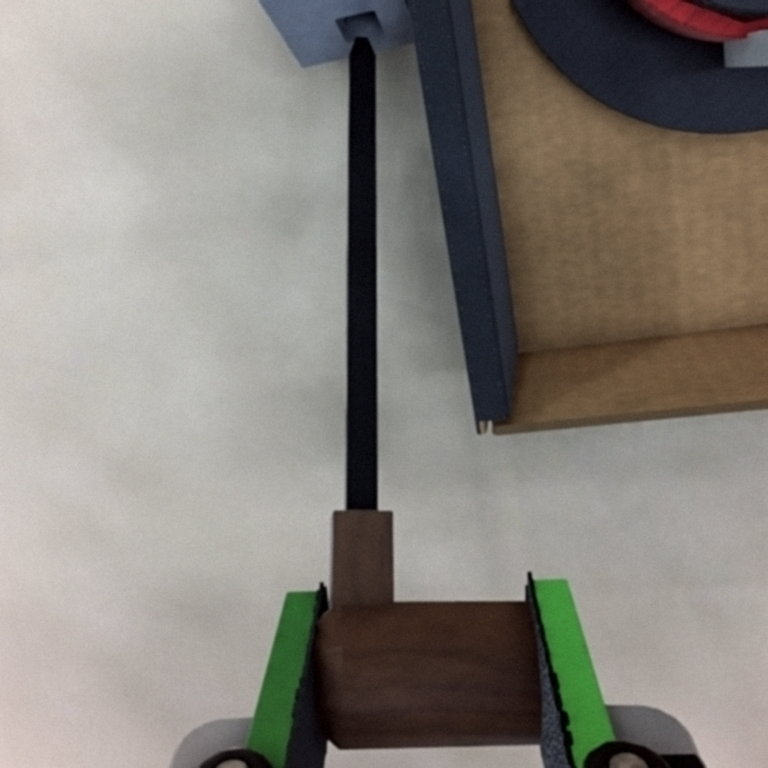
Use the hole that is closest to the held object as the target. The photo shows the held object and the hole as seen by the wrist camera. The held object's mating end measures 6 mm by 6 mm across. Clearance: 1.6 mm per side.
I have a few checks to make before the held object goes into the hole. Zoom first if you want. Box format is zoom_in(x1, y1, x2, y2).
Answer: zoom_in(250, 0, 450, 200)
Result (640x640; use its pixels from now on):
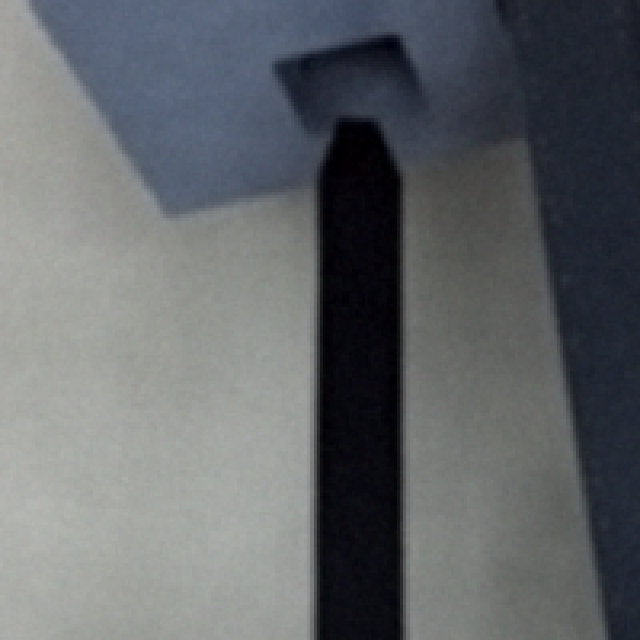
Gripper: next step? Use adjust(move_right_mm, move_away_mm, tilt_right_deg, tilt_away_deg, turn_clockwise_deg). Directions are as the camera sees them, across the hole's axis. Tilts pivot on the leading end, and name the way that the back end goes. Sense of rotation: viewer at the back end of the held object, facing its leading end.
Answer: adjust(-0.1, -2.4, 4, 6, -21)
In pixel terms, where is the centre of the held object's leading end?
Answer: [356, 129]
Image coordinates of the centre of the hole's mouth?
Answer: [352, 86]
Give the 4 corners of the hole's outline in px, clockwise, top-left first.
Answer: [268, 62], [398, 31], [432, 110], [308, 138]
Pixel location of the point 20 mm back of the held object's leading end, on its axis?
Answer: [356, 375]
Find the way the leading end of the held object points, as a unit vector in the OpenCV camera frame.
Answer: [-0.01, -0.96, 0.28]
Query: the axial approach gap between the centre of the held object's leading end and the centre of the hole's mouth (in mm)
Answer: 1.6
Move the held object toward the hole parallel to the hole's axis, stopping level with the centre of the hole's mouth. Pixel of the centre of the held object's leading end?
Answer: [354, 108]
